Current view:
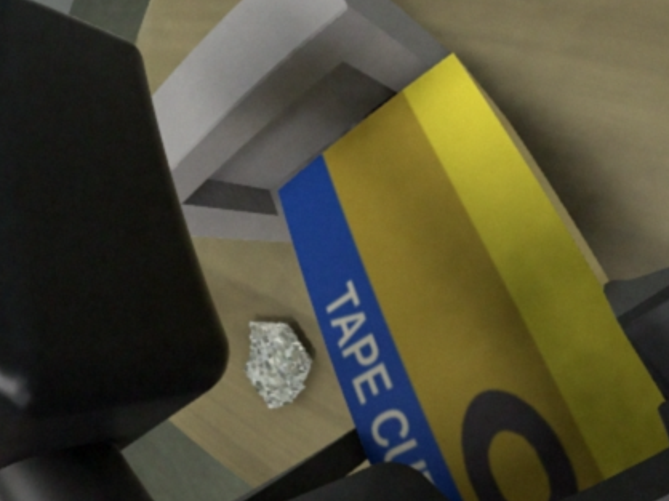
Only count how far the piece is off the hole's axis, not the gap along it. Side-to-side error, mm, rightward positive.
34.3 mm

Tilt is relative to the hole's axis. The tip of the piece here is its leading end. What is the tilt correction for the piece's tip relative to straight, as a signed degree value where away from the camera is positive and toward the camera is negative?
-13°

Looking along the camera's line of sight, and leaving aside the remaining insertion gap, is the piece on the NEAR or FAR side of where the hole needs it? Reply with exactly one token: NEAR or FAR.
FAR

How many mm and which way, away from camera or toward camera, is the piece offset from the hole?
13.9 mm away from the camera.

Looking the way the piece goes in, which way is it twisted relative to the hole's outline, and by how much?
Clockwise, 3°
